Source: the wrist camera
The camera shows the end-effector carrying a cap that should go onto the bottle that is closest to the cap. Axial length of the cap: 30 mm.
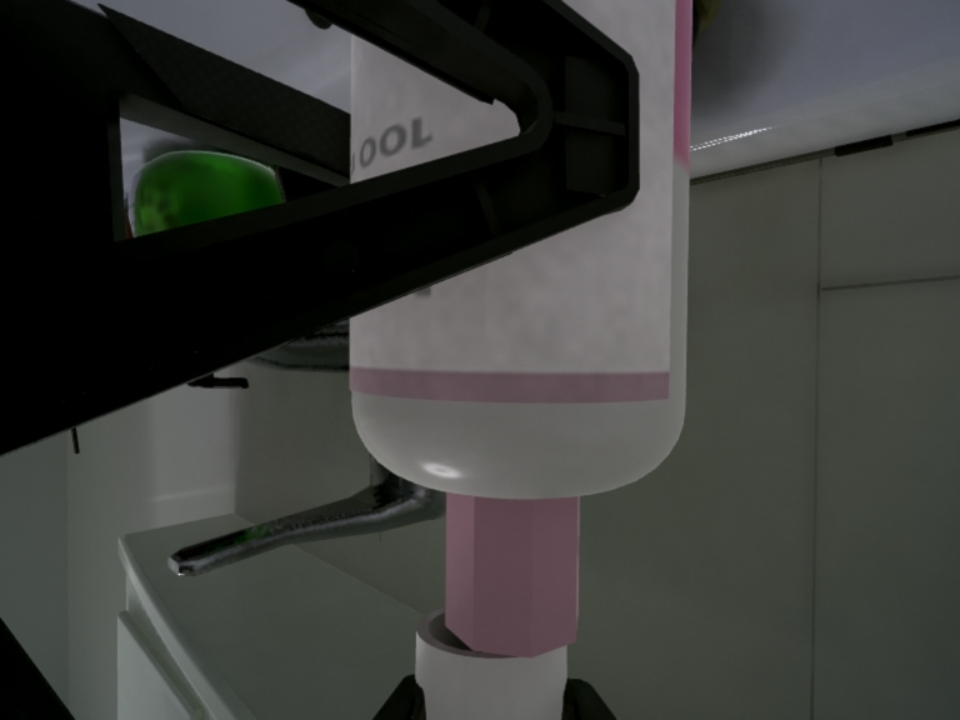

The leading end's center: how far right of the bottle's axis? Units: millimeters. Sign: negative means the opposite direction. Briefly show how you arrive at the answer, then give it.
Leading end at (491, 626), bottle at (513, 621)
Gap along the axis ≈ 6.7 mm
Pushed straight on, it lands at (491, 584)
Its miss has a component of 22.1 px left
Scale that way ≈ 6.78 px/mm
Offset = 22.1 / 6.78 = 3.3 mm
So: -3.3
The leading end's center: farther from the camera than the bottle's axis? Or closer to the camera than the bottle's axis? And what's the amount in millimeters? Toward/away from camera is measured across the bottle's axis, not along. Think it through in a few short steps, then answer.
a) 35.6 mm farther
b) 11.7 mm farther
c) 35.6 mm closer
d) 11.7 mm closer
Leading end at (491, 626), bottle at (513, 621)
Gap along the axis ≈ 6.7 mm
Pushed straight on, it lands at (491, 584)
Its miss has a component of 35.8 px farther from the camera
Scale that way ≈ 3.07 px/mm
Offset = 35.8 / 3.07 = 11.7 mm
So: b
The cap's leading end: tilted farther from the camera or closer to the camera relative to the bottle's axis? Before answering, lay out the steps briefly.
Leading end at (491, 626)
10 mm back along its center line: (490, 693)
If it were straight, that would be at (490, 689)
The difference has a component of 4.8 px closer to the camera
At about 3.9 px/mm, that's 4.8 / 3.9 = 1.2 mm
Its rear end leans asin(1.2 / 10) = 7° that way, so its leading end points farther from the camera
So: farther
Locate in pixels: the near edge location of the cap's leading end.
(489, 658)
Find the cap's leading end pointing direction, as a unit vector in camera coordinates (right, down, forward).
[0.01, -0.99, 0.11]
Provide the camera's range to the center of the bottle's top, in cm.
8.4 cm
